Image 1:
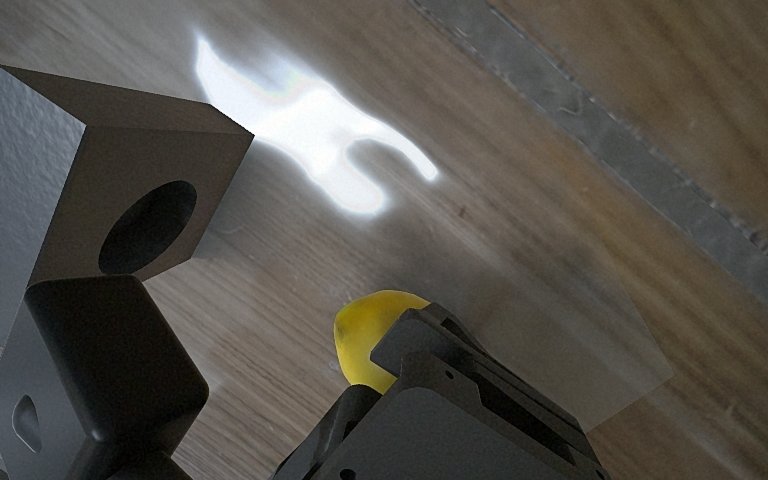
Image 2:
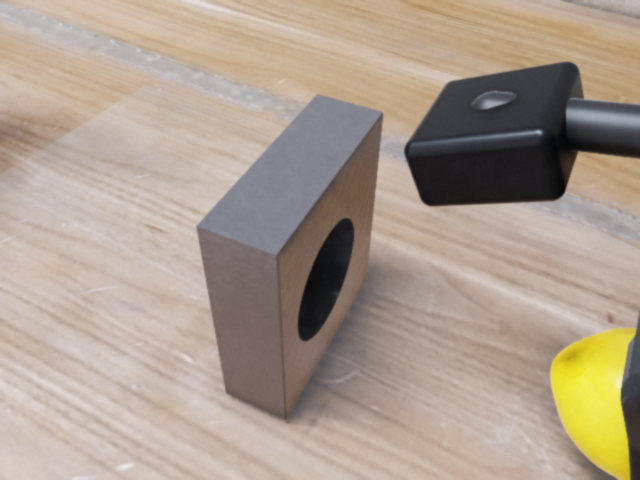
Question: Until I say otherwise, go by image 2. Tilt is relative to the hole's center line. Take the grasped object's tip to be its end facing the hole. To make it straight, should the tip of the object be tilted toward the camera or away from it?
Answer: The tip should be tilted 8° away from the camera.
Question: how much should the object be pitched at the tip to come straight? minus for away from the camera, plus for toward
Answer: -8°
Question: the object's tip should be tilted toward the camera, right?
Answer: no
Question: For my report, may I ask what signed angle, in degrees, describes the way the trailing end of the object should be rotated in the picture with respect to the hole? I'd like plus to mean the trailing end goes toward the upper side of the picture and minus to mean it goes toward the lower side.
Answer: +7°
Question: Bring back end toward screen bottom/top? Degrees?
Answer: Toward screen top, 7°
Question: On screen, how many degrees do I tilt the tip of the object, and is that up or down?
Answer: 7°, down
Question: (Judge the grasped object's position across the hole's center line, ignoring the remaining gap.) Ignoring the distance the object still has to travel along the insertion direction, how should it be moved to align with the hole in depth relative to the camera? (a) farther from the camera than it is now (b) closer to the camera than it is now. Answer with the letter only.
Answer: b
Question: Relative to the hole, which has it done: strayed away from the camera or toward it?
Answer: away
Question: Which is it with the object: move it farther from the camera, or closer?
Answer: Move it closer to the camera, 13.9 mm.
